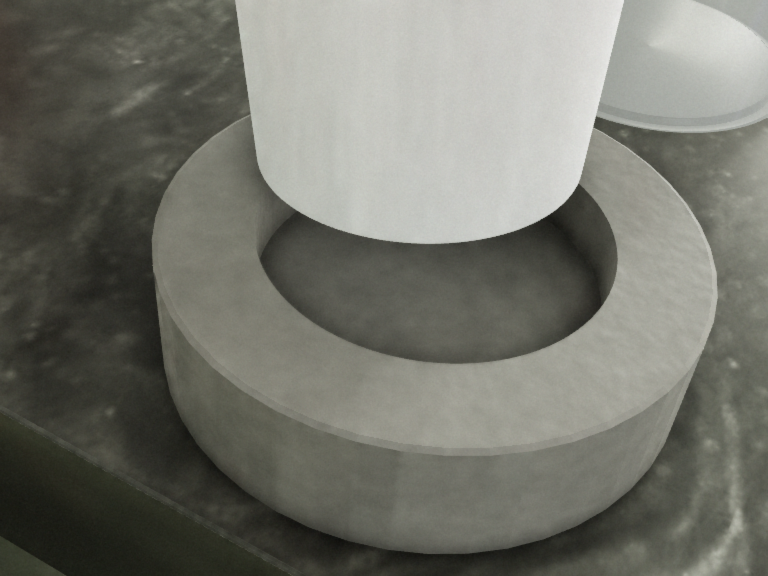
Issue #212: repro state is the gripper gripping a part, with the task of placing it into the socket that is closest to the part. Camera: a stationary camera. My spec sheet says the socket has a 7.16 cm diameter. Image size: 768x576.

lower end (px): x=419, y=153
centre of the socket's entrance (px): x=436, y=230
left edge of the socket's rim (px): x=257, y=208
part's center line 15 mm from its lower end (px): x=422, y=88
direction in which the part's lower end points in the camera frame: [-0.02, 0.79, 0.61]
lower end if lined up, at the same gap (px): x=438, y=215
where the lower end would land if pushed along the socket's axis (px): x=417, y=168
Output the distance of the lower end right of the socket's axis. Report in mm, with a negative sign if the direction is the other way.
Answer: -5.4
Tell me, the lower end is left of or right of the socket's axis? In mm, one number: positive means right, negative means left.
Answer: -5.4
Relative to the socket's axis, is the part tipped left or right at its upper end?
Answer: left
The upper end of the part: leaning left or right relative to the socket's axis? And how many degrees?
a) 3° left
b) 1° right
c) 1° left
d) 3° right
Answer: a
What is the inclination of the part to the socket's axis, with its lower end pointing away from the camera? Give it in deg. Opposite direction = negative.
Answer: -5
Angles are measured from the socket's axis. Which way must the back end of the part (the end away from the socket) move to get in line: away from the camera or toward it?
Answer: Toward it
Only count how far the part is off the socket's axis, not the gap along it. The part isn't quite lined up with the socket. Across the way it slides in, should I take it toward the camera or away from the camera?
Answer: toward
